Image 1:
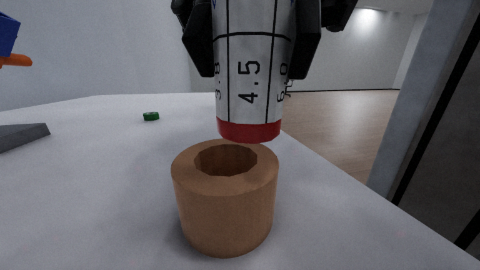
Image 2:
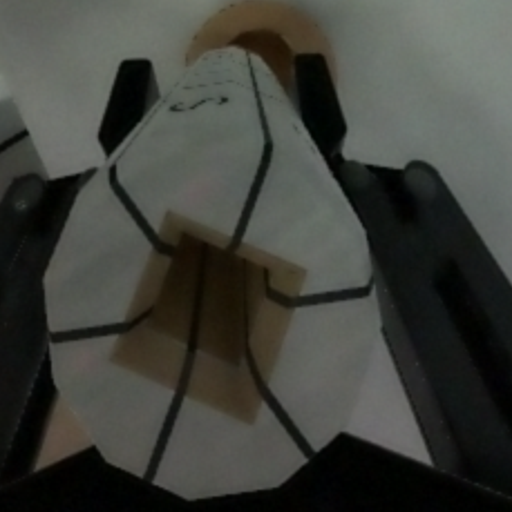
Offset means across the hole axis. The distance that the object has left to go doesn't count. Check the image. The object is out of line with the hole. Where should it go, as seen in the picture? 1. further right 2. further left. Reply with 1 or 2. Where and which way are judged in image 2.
1
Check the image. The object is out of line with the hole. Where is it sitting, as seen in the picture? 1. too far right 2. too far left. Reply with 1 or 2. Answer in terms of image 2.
2
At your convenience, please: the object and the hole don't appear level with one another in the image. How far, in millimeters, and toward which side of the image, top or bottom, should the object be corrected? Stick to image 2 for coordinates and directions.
Toward the top, 2.4 mm
